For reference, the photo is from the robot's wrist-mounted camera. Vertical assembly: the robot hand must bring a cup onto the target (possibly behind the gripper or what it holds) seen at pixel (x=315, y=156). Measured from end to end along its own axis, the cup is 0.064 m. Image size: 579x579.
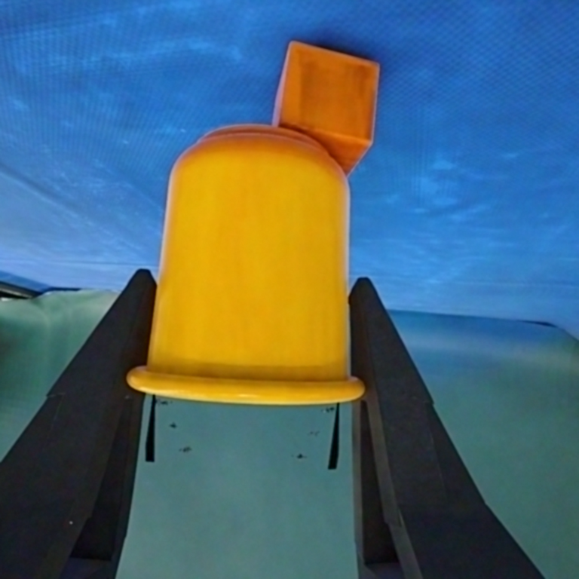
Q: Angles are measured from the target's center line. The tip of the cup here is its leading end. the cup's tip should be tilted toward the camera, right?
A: no
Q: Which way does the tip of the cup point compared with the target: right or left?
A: Left
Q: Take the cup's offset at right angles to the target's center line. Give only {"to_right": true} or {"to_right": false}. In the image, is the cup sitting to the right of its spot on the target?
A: {"to_right": false}
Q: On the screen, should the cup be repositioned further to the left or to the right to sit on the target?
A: It should be repositioned further to the right.
